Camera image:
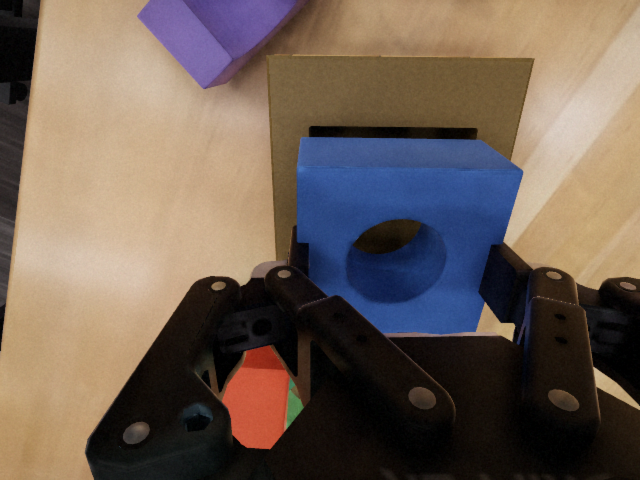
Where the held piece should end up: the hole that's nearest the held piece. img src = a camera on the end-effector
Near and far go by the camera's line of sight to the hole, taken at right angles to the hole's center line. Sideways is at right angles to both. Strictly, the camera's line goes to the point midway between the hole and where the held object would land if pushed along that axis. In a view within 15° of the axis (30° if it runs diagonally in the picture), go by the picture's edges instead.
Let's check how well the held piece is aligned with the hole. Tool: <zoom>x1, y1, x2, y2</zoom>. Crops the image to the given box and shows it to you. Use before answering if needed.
<zoom>140, 30, 520, 410</zoom>
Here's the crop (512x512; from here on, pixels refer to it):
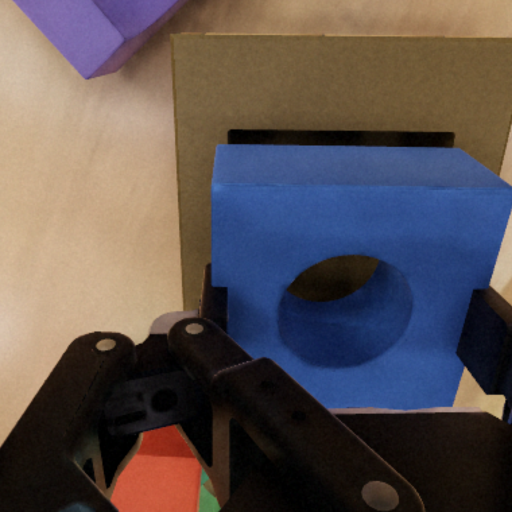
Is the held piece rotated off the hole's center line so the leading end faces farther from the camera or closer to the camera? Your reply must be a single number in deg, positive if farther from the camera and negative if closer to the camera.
-4
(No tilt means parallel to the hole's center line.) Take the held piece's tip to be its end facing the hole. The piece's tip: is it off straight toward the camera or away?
Toward, by 4°.
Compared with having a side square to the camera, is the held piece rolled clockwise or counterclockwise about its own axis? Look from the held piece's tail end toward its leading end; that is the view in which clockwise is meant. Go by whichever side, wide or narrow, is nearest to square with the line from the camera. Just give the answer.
clockwise
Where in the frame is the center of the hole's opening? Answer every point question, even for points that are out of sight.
[331, 237]
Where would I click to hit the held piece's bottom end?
[326, 255]
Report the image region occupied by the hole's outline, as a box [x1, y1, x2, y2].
[226, 129, 456, 328]
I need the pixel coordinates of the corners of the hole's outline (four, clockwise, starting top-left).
[226, 129], [456, 131], [418, 328], [227, 325]
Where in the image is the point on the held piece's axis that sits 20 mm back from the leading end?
[336, 285]
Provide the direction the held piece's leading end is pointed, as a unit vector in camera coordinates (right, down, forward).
[-0.02, -0.50, 0.87]
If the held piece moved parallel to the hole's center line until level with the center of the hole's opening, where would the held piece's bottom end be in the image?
[321, 240]
